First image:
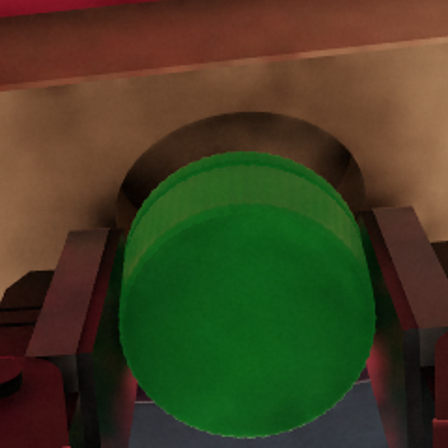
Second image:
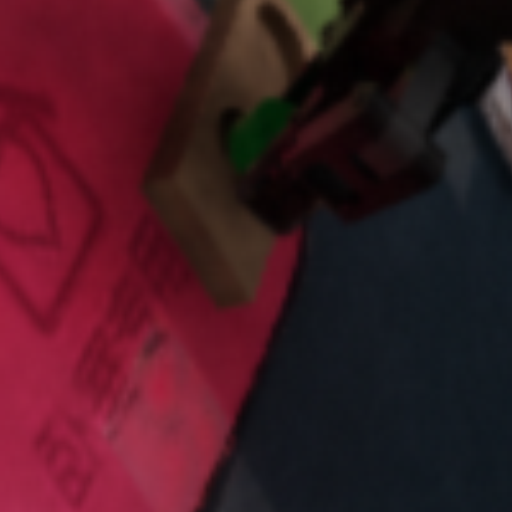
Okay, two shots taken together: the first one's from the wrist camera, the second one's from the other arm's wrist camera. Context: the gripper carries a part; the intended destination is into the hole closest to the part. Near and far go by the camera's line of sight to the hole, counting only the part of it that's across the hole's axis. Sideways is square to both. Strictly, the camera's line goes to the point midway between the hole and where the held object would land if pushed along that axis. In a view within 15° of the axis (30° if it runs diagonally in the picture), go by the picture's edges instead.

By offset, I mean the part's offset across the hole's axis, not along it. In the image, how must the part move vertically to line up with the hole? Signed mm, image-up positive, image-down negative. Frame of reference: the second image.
+3.5 mm
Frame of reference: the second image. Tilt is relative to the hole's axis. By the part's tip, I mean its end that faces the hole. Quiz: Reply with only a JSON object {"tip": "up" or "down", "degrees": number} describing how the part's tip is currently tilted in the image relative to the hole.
{"tip": "down", "degrees": 16}
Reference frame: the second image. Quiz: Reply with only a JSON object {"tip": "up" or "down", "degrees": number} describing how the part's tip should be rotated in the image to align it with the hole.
{"tip": "up", "degrees": 16}
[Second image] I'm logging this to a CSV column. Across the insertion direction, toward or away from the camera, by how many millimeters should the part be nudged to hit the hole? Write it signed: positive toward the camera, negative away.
1.4
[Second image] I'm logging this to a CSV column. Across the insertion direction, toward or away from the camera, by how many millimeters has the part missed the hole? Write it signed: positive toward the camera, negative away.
-1.4
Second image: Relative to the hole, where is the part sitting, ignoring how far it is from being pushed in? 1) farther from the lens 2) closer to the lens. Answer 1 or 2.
1
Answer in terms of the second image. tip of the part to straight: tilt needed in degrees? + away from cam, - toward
-13°
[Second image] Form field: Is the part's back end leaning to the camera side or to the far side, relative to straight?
The back end leans 13° to the camera side.
